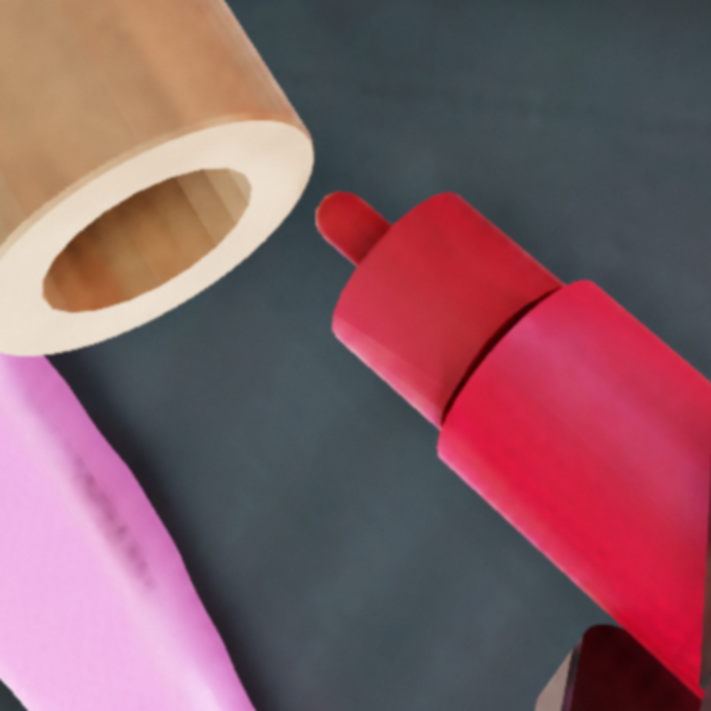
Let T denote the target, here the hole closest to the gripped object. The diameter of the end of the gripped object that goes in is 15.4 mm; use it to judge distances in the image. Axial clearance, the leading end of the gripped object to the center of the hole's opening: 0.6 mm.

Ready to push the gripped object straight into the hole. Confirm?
Not yet. Tilt the gripped object's rear end 15° to the left and 2° further from the camera, pivoting on its leading end. Shift the gripped object 14 mm to the left and 11 mm nearer to the camera. Then guide it straight in.
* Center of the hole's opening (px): [148, 241]
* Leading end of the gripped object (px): [323, 201]
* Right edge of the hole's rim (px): [249, 179]
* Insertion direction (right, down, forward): [-0.53, -0.74, 0.41]
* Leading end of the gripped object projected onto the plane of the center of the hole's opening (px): [320, 195]
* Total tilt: 15°
